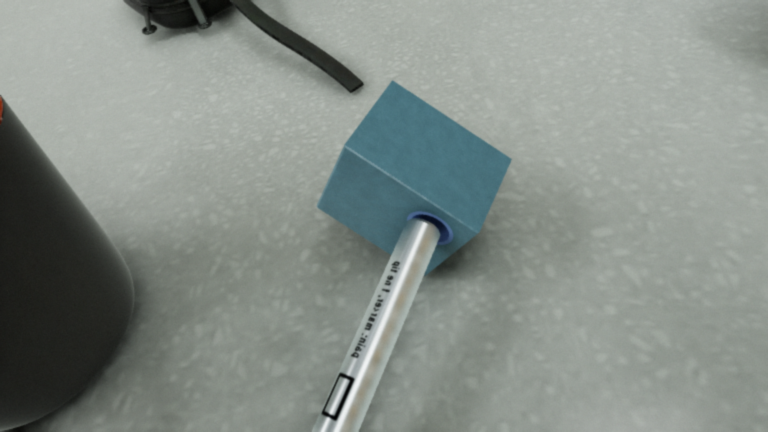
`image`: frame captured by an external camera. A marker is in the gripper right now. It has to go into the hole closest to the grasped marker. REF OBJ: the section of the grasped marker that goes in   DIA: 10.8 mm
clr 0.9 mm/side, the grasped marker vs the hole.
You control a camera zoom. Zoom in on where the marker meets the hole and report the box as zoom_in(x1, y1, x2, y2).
zoom_in(330, 140, 520, 330)
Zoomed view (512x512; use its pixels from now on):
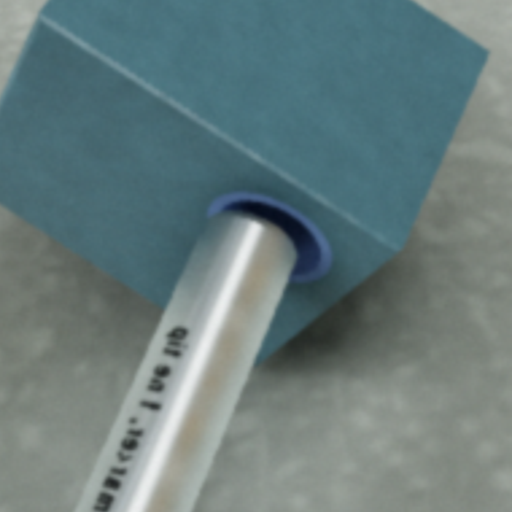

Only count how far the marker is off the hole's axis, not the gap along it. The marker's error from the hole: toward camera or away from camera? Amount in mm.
Toward camera, 2.7 mm.

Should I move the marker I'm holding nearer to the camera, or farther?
I should move it farther.

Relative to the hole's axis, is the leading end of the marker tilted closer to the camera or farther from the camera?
closer

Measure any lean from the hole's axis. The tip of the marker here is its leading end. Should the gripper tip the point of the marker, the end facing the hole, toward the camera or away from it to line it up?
Away from it

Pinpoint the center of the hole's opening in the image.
(268, 238)

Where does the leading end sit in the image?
(254, 232)

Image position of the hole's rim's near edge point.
(283, 210)

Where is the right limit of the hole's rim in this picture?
(318, 264)

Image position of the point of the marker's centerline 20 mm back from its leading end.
(184, 393)

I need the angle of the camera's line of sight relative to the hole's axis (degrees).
56.7

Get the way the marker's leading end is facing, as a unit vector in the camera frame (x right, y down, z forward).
[0.40, -0.83, 0.39]

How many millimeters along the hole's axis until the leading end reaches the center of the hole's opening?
1.9 mm

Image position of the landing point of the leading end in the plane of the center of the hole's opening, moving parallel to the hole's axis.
(261, 219)

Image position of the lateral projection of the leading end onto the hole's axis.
(262, 251)

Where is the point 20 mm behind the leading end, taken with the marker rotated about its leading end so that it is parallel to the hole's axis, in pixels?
(177, 376)
